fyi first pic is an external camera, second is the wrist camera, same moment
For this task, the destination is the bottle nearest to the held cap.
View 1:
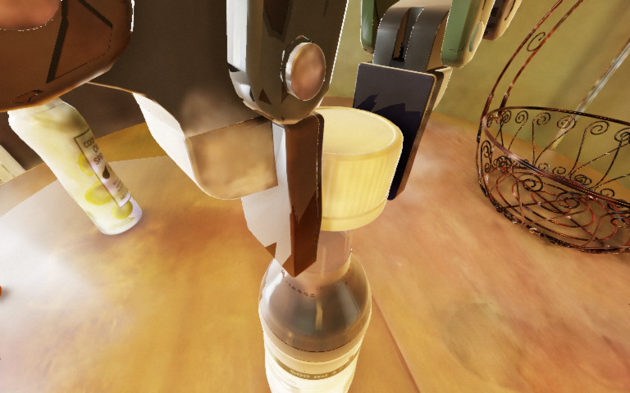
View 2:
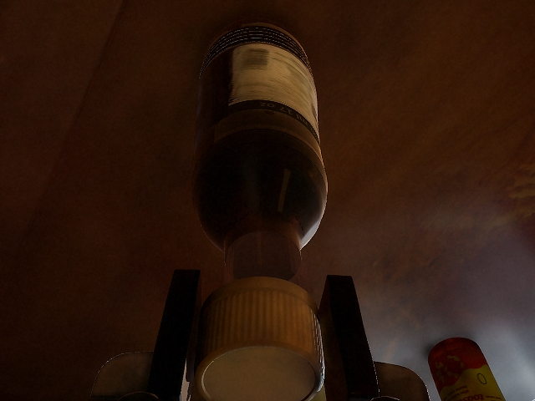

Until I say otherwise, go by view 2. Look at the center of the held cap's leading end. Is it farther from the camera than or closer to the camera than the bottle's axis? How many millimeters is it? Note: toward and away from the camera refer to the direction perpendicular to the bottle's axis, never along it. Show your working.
View 2: leading end at [259, 319], bottle at [267, 298]
View 1: leading end at [329, 190], bottle at [314, 214]
Let g be the gap along the axis, d the offset away from view 2's camera, and s the offset to the right in view 2
s ≈ -2.7 mm
In view 2 it looks 5.5 mm out along the axis: 0.73 g + 0.69 d + 0.01 s = 5.5
In view 1 it looks 4.1 mm across the axis (right is positive): -0.78 d - 0.63 s = 4.1
Solving: g = 10.5 mm, d = -3.1 mm
Answer: 3.1 mm closer

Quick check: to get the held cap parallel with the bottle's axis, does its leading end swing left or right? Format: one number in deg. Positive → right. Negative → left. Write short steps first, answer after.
Leading end at [259, 319]
20 mm back along its center line: [259, 384]
If it were straight, that would be at [261, 383]
The difference has a component of 1.9 px left
At about 4.12 px/mm, that's 1.9 / 4.12 = 0.5 mm
Its tail end leans asin(0.5 / 20) = 1° that way, so its leading end points right
Answer: -1
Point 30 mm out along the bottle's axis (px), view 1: [317, 129]
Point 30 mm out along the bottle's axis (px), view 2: [272, 388]
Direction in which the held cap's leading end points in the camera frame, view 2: [-0.02, -0.58, 0.81]
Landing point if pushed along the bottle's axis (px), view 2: [258, 291]
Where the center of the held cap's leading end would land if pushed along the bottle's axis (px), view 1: [327, 214]
